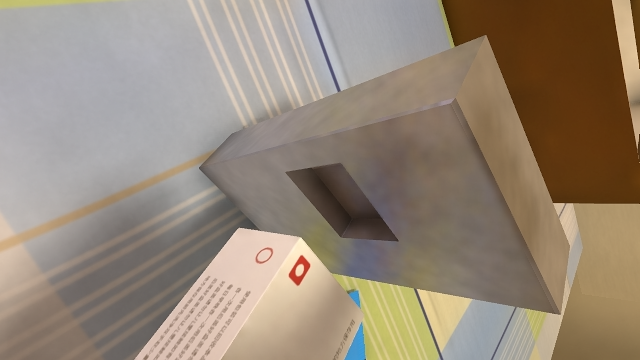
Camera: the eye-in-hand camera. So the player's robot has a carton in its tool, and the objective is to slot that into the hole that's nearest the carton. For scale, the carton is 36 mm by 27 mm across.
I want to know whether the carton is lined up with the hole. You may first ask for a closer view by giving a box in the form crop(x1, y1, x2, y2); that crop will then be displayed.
crop(140, 30, 470, 360)
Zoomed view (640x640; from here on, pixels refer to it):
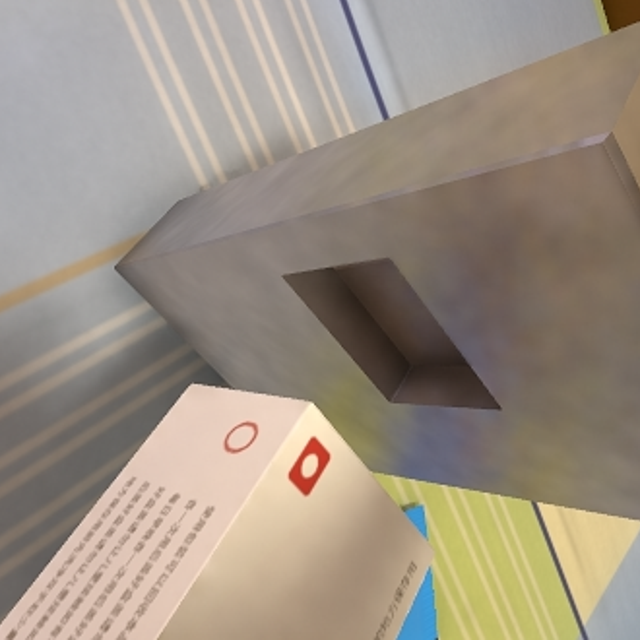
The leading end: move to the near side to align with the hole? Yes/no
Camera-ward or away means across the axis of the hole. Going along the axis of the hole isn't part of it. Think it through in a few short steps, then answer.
Leading end at (314, 466), hole at (389, 341)
Gap along the axis ≈ 27.9 mm
Pushed straight in, it lands at (397, 329)
Its miss has a component of 14.7 px to the near side
Scale that way ≈ 2.83 px/mm
Offset = 14.7 / 2.83 = 5.2 mm
Answer: no
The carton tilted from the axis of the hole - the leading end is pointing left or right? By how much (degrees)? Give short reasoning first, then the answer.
Leading end at (314, 466)
20 mm back along its center line: (237, 591)
If it were straight, that would be at (237, 591)
The difference has a component of 0.0 px left
At about 7.49 px/mm, that's 0.0 / 7.49 = 0.0 mm
Its back end leans asin(0.0 / 20) = 0° that way
Answer: 0°
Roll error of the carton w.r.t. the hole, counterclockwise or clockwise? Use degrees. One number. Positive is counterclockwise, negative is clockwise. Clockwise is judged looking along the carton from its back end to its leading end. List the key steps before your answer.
Across its leading end, its midline runs from (245, 389) to (371, 529)
Matched to the hole, that would run from (237, 388) to (379, 532)
So it's rolled about 6° clockwise
Answer: -6
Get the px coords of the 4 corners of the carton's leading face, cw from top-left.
(190, 381), (313, 399), (438, 551), (314, 511)
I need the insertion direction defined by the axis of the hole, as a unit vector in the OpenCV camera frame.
[0.49, -0.71, 0.51]
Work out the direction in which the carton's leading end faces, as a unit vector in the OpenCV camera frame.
[0.49, -0.70, 0.52]
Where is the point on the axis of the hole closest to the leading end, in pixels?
(308, 474)
